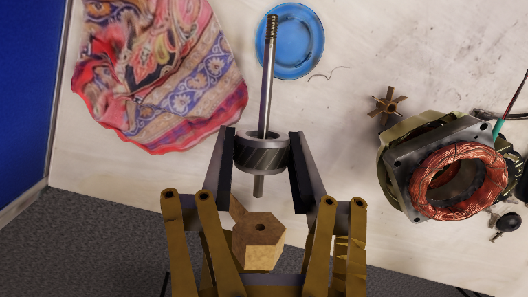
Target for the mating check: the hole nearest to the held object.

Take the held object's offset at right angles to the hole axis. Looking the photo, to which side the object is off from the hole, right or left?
Left

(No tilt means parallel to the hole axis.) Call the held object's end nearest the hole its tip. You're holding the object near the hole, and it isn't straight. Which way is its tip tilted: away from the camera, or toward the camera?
toward

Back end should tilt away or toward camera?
toward
